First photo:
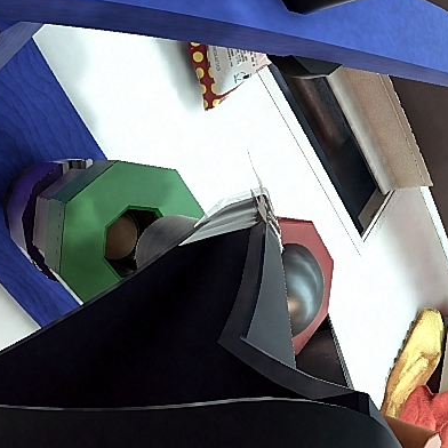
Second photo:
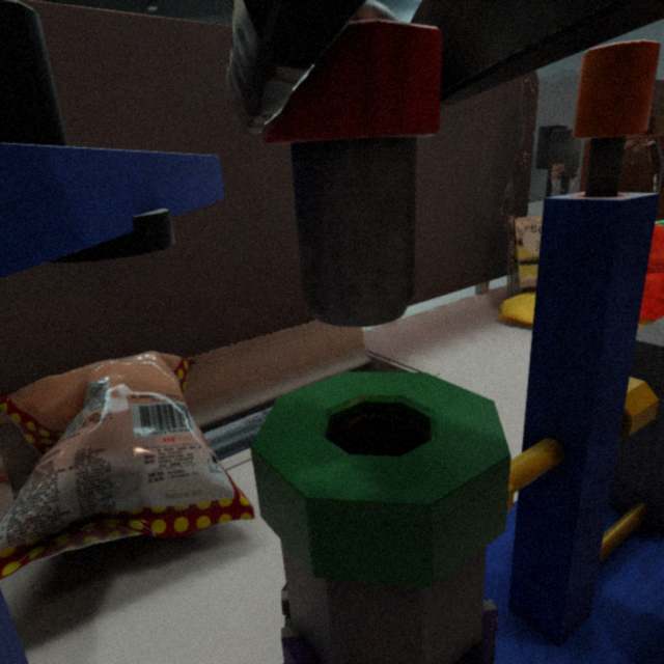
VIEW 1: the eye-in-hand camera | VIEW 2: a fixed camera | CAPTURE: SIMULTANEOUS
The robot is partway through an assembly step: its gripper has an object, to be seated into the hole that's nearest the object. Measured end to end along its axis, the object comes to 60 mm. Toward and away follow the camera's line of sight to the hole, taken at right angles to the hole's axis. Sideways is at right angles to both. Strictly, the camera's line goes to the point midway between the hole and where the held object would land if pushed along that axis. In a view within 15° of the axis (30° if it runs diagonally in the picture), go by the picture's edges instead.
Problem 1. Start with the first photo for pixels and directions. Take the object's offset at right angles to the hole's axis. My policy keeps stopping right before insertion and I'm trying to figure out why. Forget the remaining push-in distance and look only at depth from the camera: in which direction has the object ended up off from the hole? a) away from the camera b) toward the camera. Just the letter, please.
b

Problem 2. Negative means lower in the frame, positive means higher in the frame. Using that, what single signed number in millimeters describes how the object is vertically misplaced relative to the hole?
+0.6 mm
